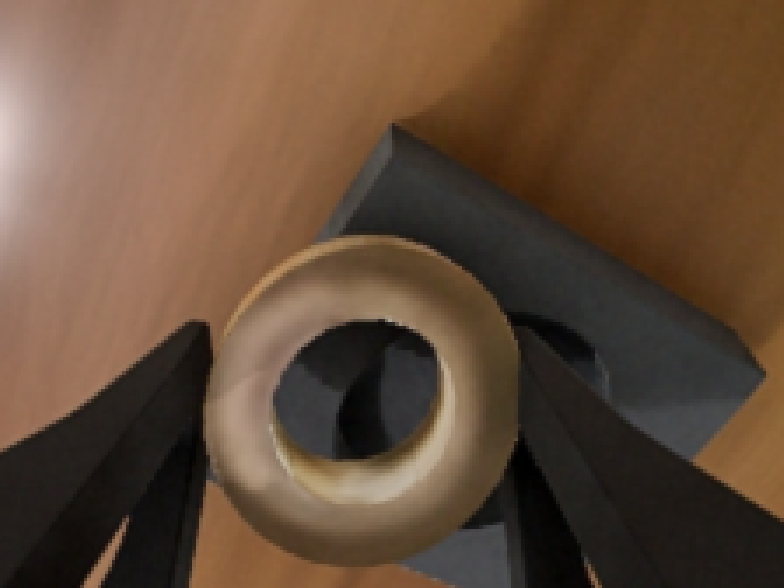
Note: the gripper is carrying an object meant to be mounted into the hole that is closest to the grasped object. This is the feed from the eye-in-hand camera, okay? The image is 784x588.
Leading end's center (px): [354, 382]
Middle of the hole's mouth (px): [472, 431]
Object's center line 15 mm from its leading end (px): [351, 408]
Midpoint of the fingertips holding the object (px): [357, 357]
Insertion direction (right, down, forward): [0.03, -0.30, 0.95]
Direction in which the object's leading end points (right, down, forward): [0.03, 0.07, 1.00]
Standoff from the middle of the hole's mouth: 11.5 mm
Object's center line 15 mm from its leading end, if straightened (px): [350, 443]
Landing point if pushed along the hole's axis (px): [356, 342]
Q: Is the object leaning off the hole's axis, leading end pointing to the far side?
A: Yes
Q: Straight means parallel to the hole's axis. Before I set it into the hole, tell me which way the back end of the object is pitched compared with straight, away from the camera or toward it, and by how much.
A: Toward the camera by 21°
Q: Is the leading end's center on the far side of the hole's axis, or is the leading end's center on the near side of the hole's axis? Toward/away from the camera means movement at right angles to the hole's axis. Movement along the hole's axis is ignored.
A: Near side
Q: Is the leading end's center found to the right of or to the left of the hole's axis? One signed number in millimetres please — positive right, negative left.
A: -18.7
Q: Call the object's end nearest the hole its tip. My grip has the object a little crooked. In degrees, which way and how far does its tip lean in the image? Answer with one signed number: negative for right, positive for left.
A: 2°
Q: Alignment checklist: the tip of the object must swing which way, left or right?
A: right
